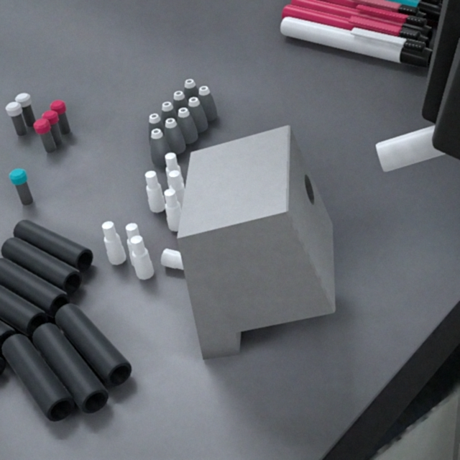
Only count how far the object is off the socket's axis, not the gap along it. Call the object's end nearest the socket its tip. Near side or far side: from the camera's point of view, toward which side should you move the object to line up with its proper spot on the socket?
Near side

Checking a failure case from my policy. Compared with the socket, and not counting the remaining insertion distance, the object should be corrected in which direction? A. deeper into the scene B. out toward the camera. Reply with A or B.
B

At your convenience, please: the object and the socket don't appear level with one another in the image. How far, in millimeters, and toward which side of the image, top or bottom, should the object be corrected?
Toward the bottom, 4 mm

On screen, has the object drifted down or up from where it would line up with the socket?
Up

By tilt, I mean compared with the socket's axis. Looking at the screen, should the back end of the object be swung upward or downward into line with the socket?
downward
